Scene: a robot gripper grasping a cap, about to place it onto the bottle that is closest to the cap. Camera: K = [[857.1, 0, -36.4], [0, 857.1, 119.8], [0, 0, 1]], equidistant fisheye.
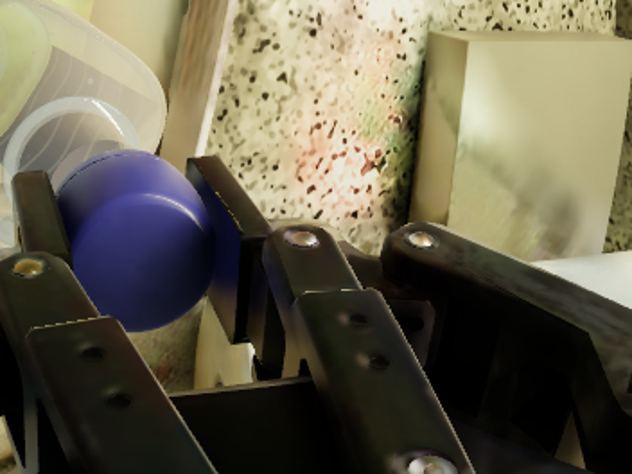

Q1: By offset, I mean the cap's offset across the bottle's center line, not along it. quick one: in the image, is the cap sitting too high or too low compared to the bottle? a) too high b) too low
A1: b
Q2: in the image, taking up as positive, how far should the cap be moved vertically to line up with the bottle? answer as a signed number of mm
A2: +1.4 mm
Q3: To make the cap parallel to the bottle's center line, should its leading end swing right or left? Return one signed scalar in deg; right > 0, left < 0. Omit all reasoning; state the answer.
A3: -10
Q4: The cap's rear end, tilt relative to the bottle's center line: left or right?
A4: left
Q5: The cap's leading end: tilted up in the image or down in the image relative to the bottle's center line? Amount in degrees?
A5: up, 5°
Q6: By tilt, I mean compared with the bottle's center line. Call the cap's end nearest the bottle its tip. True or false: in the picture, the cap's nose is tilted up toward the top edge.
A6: True
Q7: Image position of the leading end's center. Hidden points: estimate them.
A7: (120, 216)
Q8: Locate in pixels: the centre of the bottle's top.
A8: (100, 193)
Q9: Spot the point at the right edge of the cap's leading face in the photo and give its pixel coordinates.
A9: (191, 215)
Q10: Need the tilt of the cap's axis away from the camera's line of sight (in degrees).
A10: 28°
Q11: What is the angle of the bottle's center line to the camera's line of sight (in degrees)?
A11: 27°
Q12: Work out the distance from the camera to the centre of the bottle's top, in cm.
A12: 17.8 cm
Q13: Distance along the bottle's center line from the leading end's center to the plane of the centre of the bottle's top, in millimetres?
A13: 9.8 mm
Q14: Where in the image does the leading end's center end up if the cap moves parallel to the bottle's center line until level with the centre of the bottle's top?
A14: (103, 199)
